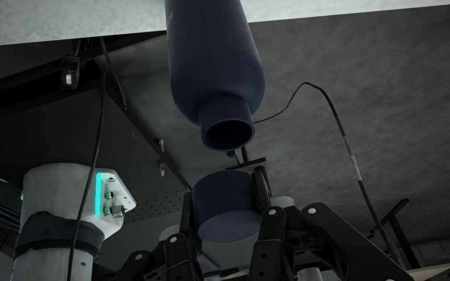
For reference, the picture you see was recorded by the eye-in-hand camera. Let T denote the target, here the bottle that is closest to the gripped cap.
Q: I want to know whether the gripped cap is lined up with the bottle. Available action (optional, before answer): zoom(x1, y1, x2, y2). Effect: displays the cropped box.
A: zoom(120, 80, 300, 260)
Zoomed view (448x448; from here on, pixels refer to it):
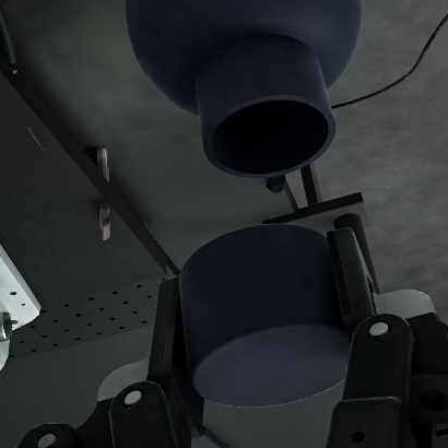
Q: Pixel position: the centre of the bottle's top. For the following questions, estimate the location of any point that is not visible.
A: [270, 139]
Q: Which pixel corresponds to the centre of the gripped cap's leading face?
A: [259, 270]
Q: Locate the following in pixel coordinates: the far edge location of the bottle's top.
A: [275, 176]
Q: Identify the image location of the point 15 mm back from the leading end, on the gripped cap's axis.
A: [268, 321]
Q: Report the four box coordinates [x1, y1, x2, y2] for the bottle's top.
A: [203, 94, 335, 178]
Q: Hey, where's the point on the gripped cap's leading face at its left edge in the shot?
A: [179, 286]
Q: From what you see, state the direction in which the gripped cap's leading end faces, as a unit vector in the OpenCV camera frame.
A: [-0.16, -0.74, 0.65]
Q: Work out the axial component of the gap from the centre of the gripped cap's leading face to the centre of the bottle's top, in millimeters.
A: 31.9
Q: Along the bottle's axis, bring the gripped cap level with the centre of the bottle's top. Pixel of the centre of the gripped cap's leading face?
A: [242, 171]
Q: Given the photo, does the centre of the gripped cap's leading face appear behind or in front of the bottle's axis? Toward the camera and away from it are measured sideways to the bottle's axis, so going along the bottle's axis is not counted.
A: behind
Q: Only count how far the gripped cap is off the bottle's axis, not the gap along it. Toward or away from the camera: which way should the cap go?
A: Toward the camera
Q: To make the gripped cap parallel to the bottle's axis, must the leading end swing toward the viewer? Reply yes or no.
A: yes
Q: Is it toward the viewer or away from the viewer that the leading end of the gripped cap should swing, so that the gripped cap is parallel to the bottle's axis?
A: toward
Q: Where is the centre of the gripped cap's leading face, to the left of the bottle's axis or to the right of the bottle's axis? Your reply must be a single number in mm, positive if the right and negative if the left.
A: -9.2
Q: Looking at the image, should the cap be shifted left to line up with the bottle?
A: No
